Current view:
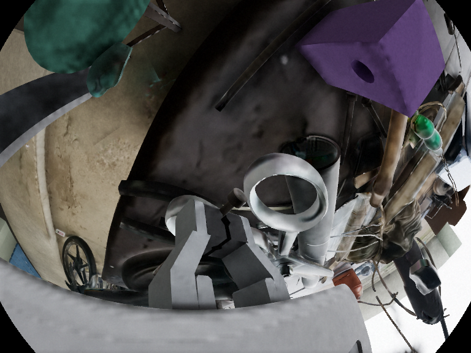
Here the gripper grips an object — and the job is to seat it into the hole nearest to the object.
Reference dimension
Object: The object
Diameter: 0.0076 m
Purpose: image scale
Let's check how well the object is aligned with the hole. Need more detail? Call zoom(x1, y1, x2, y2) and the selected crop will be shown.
zoom(160, 0, 380, 220)
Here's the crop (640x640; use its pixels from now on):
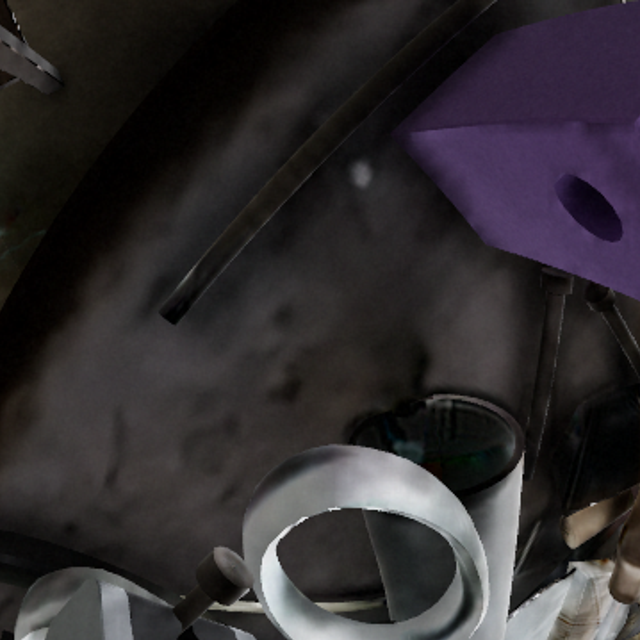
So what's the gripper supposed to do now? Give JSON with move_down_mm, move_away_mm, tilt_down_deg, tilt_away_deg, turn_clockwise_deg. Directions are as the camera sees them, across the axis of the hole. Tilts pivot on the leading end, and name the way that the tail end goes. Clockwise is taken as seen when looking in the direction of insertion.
{"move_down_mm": 0.2, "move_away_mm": 1.9, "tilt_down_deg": 0, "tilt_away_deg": -1, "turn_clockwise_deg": 0}
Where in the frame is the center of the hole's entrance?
[588, 208]
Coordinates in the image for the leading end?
[234, 567]
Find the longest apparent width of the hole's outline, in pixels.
89 px
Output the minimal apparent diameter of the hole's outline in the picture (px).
37 px
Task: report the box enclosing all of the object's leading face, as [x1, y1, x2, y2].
[213, 546, 254, 588]
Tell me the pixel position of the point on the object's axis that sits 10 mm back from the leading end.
[191, 607]
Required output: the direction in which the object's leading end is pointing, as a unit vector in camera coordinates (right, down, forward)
[0.63, -0.66, -0.41]
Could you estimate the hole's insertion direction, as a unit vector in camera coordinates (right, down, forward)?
[0.64, -0.66, -0.39]
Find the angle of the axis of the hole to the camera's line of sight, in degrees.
62.2°
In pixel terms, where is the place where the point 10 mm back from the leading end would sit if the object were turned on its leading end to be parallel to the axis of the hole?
[191, 607]
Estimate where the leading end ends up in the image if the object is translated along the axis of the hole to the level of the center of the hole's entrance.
[591, 202]
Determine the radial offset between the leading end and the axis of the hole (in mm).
1.9 mm
